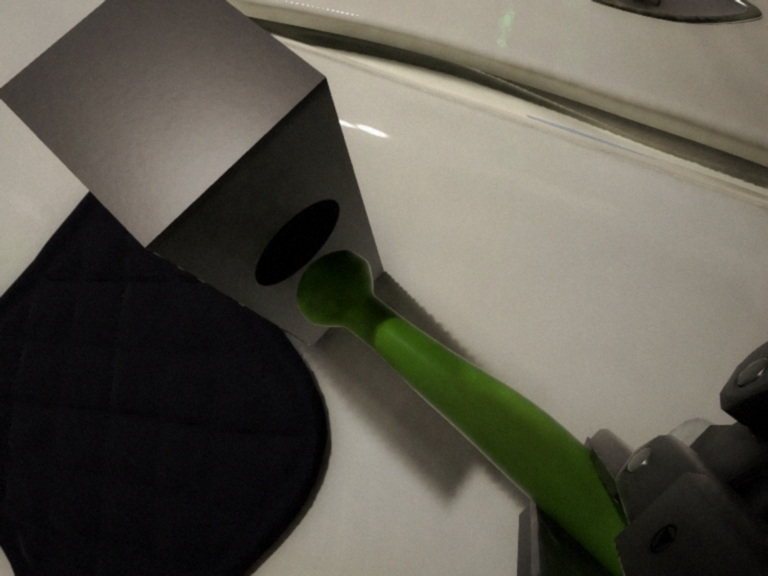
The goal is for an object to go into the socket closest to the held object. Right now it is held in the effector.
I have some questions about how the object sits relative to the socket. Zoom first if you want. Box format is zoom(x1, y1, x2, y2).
zoom(200, 120, 620, 540)
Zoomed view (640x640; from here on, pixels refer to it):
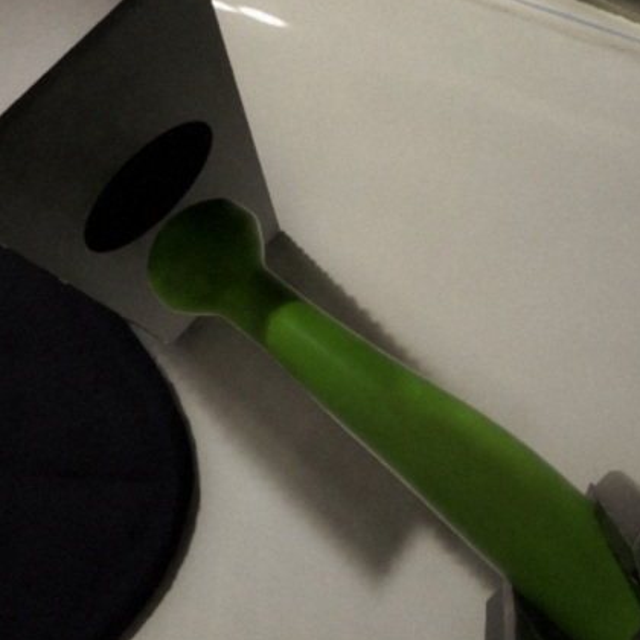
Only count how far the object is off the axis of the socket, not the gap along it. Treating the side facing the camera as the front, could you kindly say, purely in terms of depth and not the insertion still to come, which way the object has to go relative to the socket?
Toward the front
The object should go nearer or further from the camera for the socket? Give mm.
Nearer, 9 mm.
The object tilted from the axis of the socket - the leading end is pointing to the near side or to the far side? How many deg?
3° to the near side
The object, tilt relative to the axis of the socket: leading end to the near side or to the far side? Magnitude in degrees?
3° to the near side
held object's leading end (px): (168, 223)
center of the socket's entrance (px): (151, 188)
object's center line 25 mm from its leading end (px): (278, 324)
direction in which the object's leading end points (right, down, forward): [-0.73, -0.65, 0.19]
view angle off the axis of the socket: 65°
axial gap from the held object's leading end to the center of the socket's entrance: 2 mm
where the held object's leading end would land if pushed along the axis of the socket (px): (160, 215)
